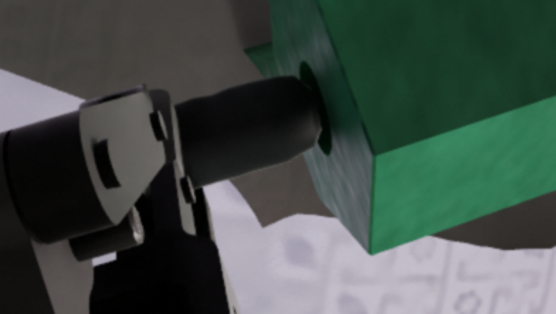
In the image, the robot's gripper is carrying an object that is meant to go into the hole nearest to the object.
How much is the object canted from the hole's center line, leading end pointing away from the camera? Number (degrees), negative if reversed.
-7

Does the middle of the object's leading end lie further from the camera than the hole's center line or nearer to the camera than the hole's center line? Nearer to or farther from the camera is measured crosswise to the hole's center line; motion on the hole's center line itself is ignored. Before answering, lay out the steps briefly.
Leading end at [316, 109], hole at [315, 109]
Gap along the axis ≈ 1.3 mm
Pushed straight in, it lands at [321, 108]
Its miss has a component of 5.9 px nearer to the camera
Scale that way ≈ 0.96 px/mm
Offset = 5.9 / 0.96 = 6.1 mm
So: nearer

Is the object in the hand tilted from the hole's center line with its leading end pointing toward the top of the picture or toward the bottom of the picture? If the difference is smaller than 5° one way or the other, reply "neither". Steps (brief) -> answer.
Leading end at [316, 109]
30 mm back along its center line: [196, 143]
If it were straight, that would be at [197, 147]
The difference has a component of 4.4 px toward the top of the picture
At about 4.21 px/mm, that's 4.4 / 4.21 = 1.0 mm
Its tail end leans asin(1.0 / 30) = 2° that way, so its leading end points toward the bottom of the picture
So: neither

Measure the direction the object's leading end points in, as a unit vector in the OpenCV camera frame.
[0.96, -0.27, 0.05]

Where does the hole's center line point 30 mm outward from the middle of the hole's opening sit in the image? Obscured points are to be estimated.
[201, 145]

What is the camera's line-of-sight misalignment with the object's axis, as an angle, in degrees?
83

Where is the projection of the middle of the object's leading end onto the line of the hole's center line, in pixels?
[310, 110]
